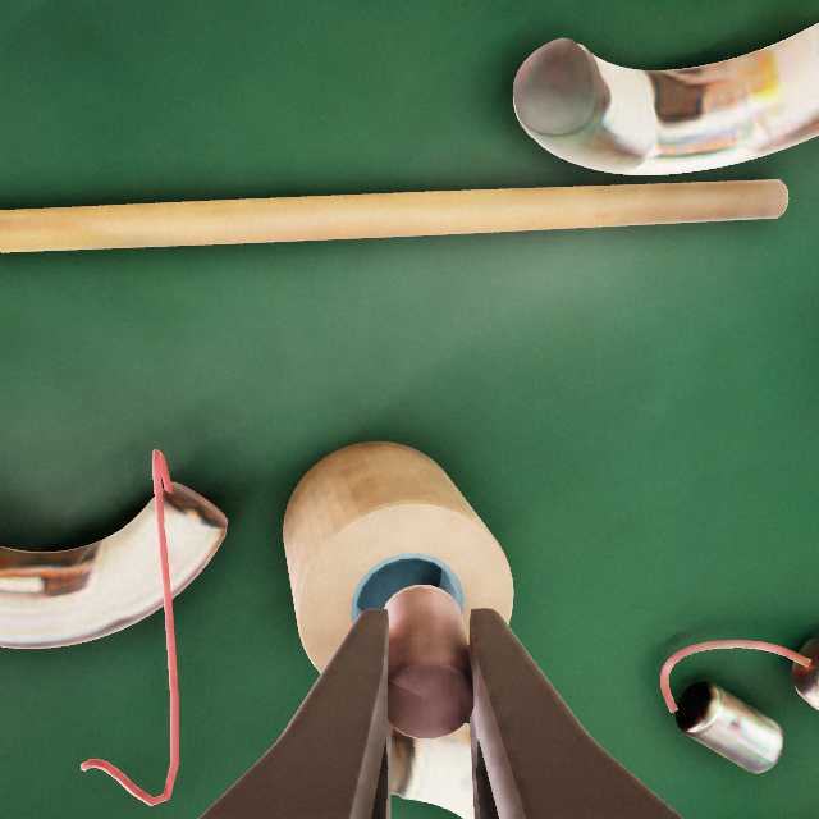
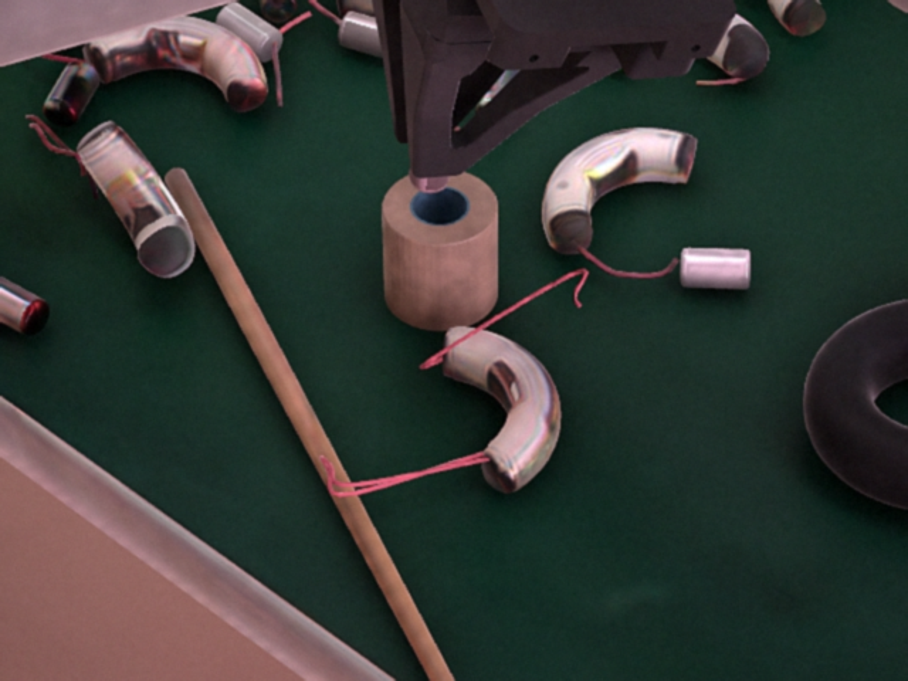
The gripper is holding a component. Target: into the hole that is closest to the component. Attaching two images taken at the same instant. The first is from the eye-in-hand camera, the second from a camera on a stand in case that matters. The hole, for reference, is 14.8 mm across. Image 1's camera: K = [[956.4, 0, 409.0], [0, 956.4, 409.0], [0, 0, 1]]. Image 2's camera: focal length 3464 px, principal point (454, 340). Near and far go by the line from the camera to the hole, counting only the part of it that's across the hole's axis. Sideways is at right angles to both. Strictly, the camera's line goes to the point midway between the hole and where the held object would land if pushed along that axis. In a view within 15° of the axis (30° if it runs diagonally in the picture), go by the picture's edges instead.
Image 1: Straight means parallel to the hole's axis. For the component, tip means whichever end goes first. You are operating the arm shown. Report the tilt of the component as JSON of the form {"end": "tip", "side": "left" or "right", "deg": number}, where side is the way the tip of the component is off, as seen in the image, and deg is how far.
{"end": "tip", "side": "right", "deg": 9}

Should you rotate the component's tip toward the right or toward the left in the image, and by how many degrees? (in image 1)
Toward the left, 9°

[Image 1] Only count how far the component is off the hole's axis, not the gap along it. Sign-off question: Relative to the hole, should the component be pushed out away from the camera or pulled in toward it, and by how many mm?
Out away from the camera, 3 mm

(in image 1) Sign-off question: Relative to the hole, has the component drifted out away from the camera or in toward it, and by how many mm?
In toward the camera, 3 mm
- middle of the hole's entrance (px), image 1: (408, 607)
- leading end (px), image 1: (421, 619)
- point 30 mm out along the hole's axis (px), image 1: (457, 721)
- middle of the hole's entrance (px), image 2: (439, 205)
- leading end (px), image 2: (428, 179)
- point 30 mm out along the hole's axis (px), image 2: (438, 120)
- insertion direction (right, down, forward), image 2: [0.01, 0.72, 0.69]
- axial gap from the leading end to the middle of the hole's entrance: 11 mm
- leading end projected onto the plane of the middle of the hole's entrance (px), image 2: (429, 209)
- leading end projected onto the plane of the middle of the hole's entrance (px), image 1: (406, 586)

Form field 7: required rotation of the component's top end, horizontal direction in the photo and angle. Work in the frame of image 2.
Left, 5°

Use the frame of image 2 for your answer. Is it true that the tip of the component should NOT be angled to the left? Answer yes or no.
yes
